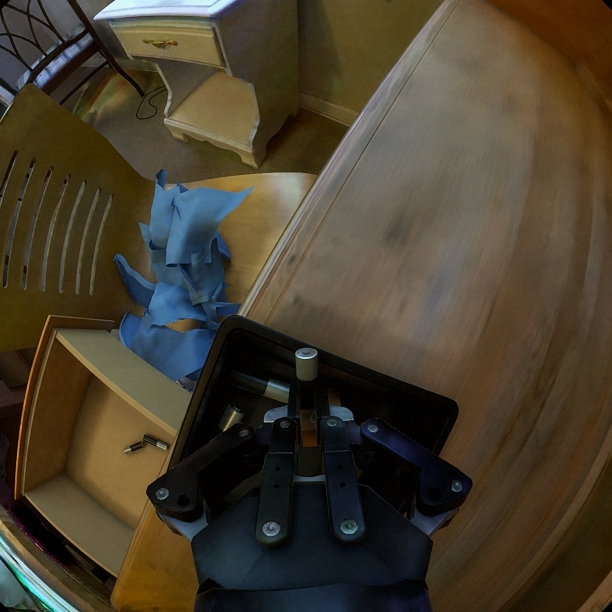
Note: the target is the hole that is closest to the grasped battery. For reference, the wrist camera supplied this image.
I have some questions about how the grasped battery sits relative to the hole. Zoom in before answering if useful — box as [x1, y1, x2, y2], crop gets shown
[250, 350, 350, 450]
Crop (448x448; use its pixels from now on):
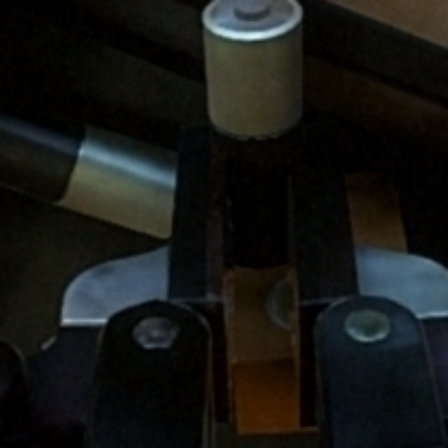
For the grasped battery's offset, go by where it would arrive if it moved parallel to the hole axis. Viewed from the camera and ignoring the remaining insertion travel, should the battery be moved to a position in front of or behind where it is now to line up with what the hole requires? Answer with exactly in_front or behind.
in_front
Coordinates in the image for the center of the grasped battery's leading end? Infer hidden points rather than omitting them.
[261, 247]
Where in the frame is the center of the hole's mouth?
[321, 301]
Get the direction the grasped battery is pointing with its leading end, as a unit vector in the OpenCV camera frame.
[0.03, 0.87, 0.49]
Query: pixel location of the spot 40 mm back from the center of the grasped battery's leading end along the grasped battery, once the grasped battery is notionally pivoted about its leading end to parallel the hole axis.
[252, 31]
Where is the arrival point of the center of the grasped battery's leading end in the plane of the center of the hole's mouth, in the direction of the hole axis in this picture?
[262, 290]
